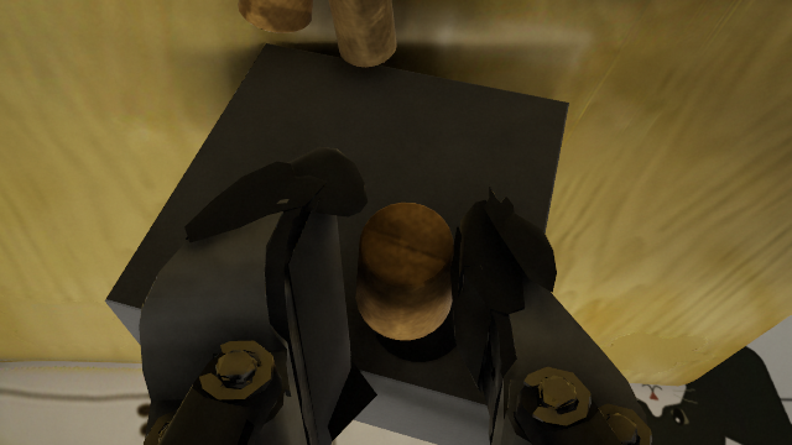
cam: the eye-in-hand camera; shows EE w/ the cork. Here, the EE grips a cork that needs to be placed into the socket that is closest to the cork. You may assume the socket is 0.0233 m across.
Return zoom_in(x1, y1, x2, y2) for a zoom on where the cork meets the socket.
zoom_in(280, 170, 550, 440)
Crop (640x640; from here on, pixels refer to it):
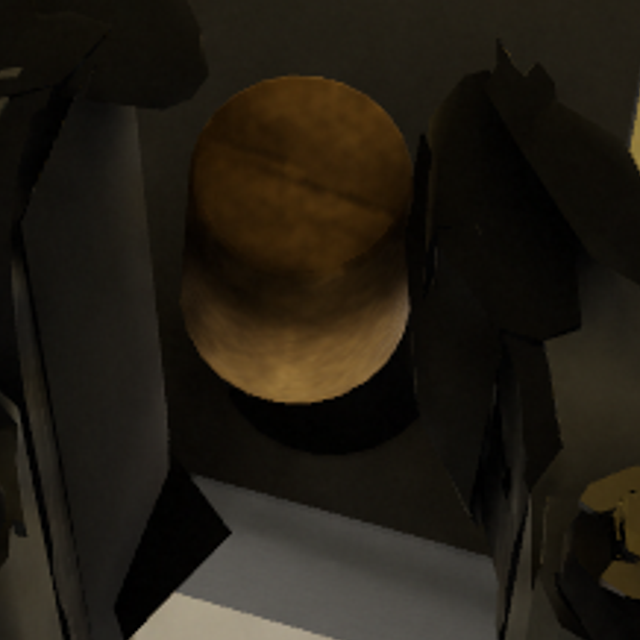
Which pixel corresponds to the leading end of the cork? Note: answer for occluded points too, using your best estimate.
[295, 291]
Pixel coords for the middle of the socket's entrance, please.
[329, 349]
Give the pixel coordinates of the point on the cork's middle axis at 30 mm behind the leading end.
[300, 174]
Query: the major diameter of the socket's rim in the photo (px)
224 px
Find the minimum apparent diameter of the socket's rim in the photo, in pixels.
202 px
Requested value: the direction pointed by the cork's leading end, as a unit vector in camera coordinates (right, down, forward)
[0.00, 0.41, 0.91]
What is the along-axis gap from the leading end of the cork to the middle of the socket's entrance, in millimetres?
12.5 mm
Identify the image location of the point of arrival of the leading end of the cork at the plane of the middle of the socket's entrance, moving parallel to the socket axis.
[294, 349]
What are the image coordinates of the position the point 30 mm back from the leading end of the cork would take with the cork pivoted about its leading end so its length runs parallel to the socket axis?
[299, 114]
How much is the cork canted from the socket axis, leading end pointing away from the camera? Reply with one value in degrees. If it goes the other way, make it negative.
11
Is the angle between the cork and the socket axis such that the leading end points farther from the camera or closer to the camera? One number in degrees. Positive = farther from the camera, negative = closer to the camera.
11
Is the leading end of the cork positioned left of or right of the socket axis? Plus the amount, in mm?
Left, 3.7 mm
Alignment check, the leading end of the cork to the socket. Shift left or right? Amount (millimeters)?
Right, 3.7 mm
